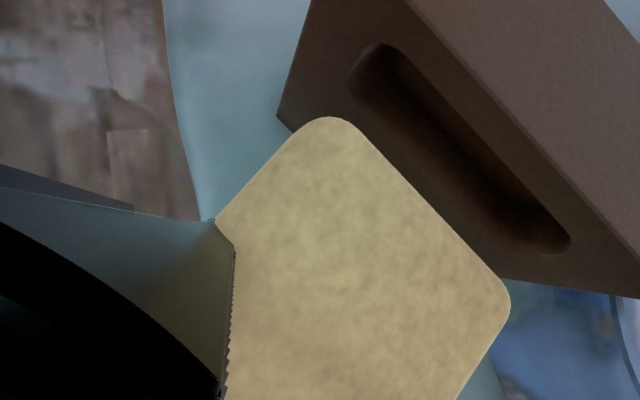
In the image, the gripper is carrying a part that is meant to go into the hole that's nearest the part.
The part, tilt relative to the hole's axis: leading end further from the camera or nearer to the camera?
Nearer

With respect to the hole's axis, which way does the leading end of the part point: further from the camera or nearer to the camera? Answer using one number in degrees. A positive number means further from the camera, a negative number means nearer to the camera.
-4

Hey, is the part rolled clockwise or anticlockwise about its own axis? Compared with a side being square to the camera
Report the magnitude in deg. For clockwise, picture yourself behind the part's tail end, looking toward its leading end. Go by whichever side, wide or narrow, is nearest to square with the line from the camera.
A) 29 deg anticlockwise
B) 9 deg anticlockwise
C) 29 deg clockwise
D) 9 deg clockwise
C

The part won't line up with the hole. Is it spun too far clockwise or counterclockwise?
It's spun 8° too far clockwise.

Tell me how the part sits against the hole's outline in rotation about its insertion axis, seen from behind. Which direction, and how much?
Clockwise, 8 degrees

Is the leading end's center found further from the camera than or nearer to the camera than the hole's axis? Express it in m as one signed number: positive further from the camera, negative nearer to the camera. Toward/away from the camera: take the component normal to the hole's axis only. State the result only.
+0.0001
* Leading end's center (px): (416, 206)
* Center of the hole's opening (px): (449, 161)
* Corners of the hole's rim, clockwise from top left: (379, 26), (589, 255), (496, 251), (339, 86)
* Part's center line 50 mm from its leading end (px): (274, 389)
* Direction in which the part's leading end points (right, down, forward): [0.64, -0.75, 0.18]
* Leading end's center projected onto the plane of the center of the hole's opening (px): (452, 163)
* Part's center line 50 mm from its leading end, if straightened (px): (265, 388)
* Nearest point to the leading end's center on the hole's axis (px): (413, 203)
